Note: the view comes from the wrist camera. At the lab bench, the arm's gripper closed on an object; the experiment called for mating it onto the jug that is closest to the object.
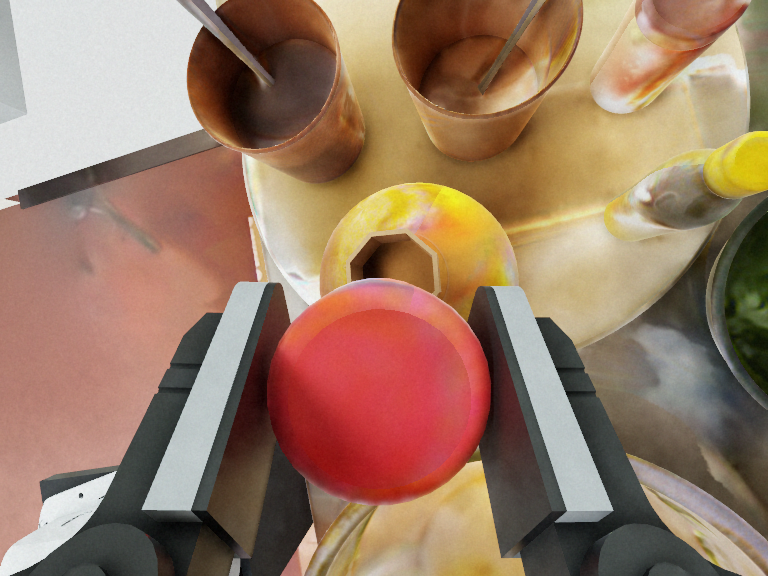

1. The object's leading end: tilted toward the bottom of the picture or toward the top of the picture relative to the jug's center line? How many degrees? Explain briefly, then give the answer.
Leading end at [378, 362]
20 mm back along its center line: [380, 395]
If it were straight, that would be at [352, 386]
The difference has a component of 9.1 px toward the bottom of the picture
At about 6.4 px/mm, that's 9.1 / 6.4 = 1.4 mm
Its back end leans asin(1.4 / 20) = 4° that way, so its leading end points toward the top of the picture
Answer: up, 4°
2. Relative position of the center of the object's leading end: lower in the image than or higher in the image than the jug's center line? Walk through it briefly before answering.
Leading end at [378, 362], jug at [391, 276]
Gap along the axis ≈ 35.0 mm
Pushed straight on, it lands at [402, 341]
Its miss has a component of 64.9 px toward the bottom of the picture
Scale that way ≈ 3.31 px/mm
Offset = 64.9 / 3.31 = 19.6 mm
Answer: lower
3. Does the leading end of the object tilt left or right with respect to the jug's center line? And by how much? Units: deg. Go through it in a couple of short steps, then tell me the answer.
Leading end at [378, 362]
20 mm back along its center line: [380, 395]
If it were straight, that would be at [352, 386]
The difference has a component of 26.8 px right
At about 6.22 px/mm, that's 26.8 / 6.22 = 4.3 mm
Its back end leans asin(4.3 / 20) = 12° that way, so its leading end points left
Answer: left, 12°
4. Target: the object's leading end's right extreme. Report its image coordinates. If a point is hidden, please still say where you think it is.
[463, 361]
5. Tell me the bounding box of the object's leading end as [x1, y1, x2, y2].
[293, 277, 463, 445]
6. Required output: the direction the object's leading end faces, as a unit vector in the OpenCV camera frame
[-0.03, -0.06, 1.00]
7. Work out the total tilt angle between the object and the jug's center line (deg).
13°
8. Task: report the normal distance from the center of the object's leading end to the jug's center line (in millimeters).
19.8 mm
